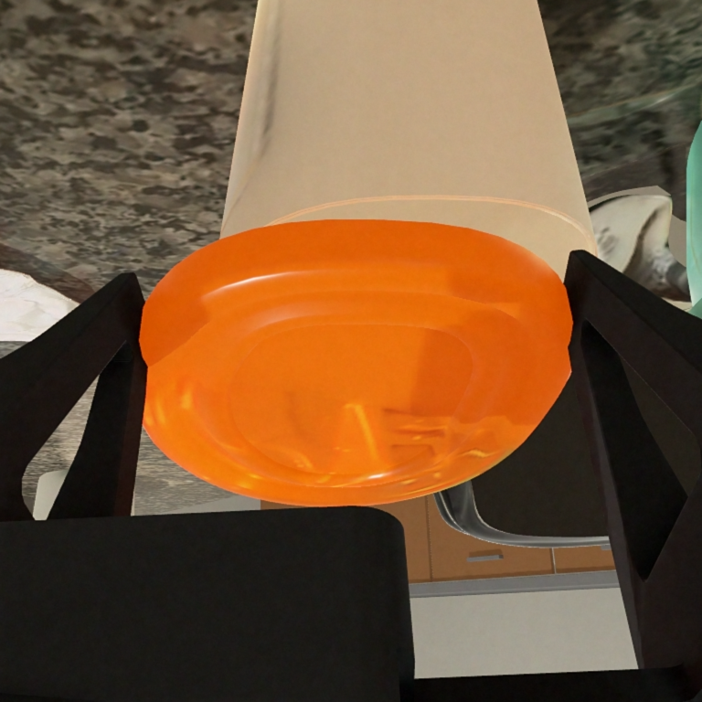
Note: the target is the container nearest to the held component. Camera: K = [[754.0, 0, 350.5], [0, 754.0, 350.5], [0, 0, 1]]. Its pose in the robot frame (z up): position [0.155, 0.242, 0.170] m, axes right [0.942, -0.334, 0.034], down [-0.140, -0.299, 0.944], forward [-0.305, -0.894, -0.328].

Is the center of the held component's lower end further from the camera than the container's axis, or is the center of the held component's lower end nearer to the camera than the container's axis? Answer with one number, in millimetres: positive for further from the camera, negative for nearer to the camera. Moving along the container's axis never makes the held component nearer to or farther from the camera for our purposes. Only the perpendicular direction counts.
0.9
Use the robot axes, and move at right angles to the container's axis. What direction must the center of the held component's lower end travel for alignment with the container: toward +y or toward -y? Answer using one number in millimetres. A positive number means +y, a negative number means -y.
-3.0
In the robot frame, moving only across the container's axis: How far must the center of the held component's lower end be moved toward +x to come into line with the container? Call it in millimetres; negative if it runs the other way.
12.4
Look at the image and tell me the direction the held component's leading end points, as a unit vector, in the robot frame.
[-0.06, -0.17, -0.98]
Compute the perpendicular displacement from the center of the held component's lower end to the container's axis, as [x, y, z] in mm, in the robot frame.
[12.4, -3.0, 0.0]
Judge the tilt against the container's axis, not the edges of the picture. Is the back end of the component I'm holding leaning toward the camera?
Yes.
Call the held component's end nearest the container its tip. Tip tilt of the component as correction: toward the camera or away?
As correction, the tip should be tilted 11° toward the camera.
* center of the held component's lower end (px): (343, 387)
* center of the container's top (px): (390, 317)
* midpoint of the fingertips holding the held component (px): (353, 285)
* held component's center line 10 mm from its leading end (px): (344, 423)
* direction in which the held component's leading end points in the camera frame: [-0.03, -0.87, 0.50]
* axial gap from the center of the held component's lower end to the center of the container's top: 17.9 mm
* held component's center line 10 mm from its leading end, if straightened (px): (344, 426)
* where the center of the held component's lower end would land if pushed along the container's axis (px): (341, 321)
